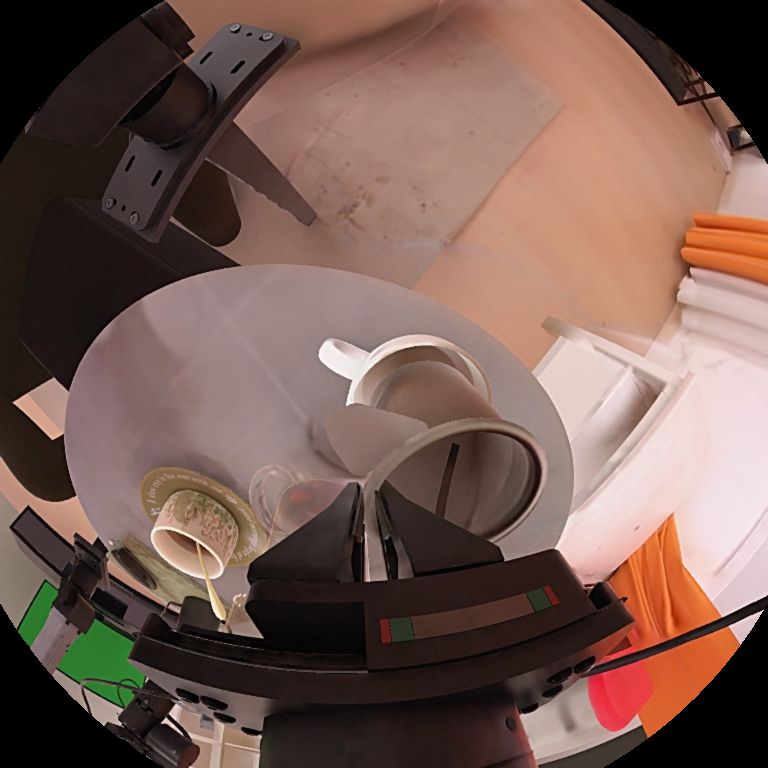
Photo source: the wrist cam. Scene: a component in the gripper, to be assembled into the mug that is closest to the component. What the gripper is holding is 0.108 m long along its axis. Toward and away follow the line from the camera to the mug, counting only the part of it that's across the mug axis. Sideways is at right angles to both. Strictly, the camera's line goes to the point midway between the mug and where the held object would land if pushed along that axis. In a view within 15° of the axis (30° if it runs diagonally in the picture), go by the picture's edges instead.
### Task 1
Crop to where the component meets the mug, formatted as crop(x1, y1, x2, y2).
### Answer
crop(230, 280, 550, 600)
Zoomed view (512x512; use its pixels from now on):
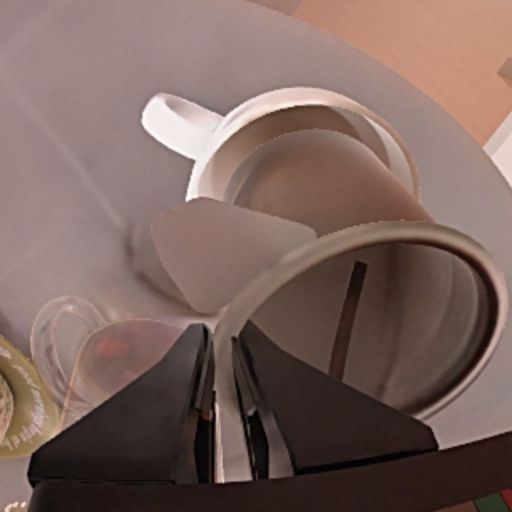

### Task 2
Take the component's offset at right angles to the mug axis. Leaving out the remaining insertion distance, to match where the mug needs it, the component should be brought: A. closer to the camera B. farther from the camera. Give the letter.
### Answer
B

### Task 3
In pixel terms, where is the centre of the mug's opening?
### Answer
(307, 217)

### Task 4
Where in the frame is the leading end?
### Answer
(308, 212)

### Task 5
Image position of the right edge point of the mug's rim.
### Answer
(412, 172)

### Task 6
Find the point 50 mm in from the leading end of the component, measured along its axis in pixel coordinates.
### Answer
(338, 285)

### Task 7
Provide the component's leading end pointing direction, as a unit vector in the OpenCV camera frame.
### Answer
[-0.08, -0.39, 0.92]

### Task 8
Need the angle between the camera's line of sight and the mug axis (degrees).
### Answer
31°

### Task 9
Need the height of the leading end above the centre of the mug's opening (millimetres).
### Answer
4 mm

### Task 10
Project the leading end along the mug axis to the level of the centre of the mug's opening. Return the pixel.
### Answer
(306, 208)
